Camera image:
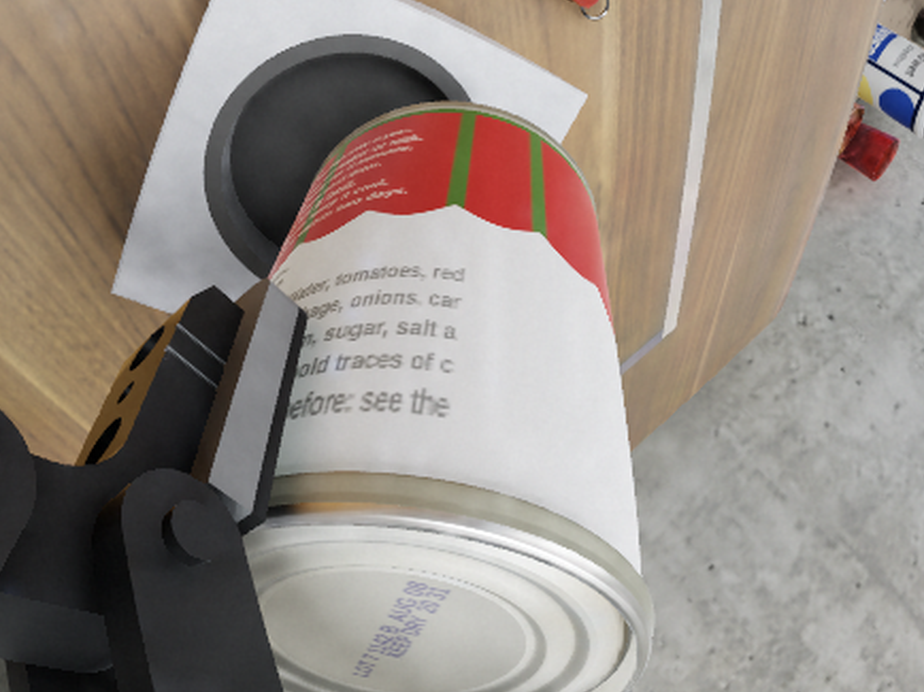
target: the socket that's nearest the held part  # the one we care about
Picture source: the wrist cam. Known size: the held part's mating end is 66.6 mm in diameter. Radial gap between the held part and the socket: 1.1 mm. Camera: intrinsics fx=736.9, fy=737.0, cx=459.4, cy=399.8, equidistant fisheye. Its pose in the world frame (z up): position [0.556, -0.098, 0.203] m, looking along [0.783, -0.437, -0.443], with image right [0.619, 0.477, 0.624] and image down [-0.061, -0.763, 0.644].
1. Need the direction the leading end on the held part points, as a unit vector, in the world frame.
[0.64, 0.25, -0.72]

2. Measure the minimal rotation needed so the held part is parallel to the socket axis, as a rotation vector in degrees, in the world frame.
[-12, 6, -9]

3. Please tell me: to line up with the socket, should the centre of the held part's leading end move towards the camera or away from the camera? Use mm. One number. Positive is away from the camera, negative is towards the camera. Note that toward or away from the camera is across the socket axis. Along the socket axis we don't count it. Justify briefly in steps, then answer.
Leading end at x=450, y=237, socket at x=347, y=176
Gap along the axis ≈ 40.6 mm
Pushed straight in, it lands at x=431, y=183
Its miss has a component of 23.5 px away from the camera
Scale that way ≈ 3.45 px/mm
Offset = 23.5 / 3.45 = 6.8 mm
Answer: -6.8

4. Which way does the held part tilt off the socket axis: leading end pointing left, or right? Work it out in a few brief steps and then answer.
Leading end at x=450, y=237
50 mm back along its center line: x=428, y=389
If it were straight, that would be at x=490, y=347
The difference has a component of 67.4 px left
At about 5.9 px/mm, that's 67.4 / 5.9 = 11.4 mm
Its tail end leans asin(11.4 / 50) = 13° that way, so its leading end points right
Answer: Right

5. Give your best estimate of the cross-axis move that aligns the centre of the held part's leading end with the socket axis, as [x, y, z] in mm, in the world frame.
[-17.7, -7.9, -12.8]

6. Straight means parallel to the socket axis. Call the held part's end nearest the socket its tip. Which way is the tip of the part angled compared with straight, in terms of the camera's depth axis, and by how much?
Toward the camera, 8°

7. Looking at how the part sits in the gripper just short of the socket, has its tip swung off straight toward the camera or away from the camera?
Its tip has swung 8° toward the camera.

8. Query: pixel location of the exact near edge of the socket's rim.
x=321, y=54

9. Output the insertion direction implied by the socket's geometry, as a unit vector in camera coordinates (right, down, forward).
[-0.14, -0.56, 0.82]

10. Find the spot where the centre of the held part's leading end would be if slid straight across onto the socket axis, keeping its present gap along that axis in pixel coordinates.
x=347, y=228
